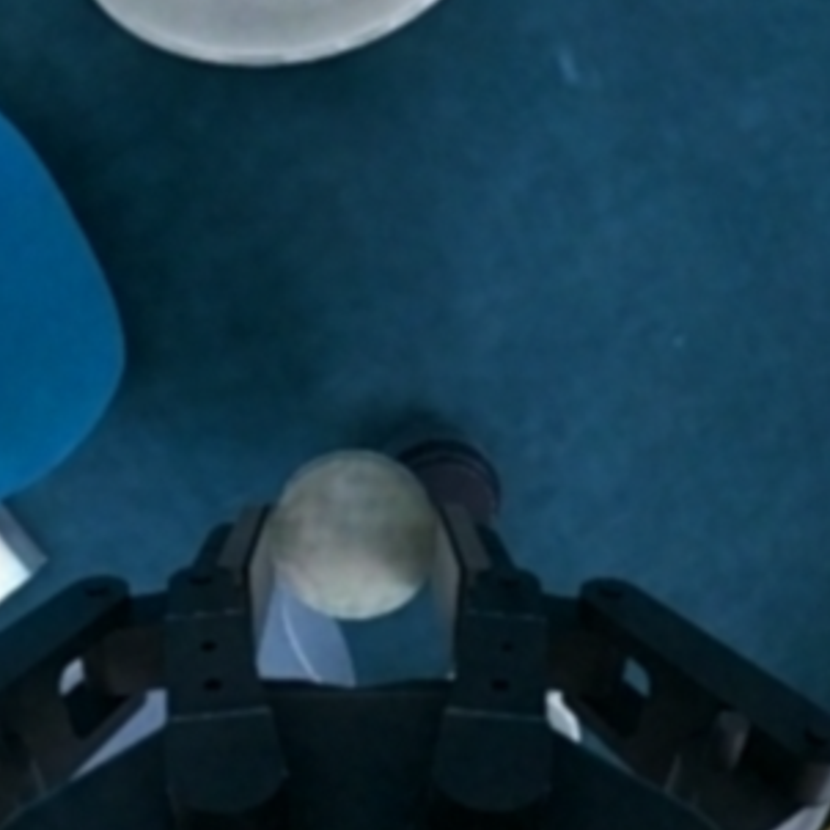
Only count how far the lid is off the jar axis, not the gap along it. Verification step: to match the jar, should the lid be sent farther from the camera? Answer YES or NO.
YES
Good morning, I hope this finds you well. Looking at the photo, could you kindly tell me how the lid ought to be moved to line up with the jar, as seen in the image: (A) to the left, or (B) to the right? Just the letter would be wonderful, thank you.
B
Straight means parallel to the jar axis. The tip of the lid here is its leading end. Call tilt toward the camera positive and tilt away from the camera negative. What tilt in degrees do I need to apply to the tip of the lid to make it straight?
+8°
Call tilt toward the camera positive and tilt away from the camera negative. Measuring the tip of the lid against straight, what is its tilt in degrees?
-8°
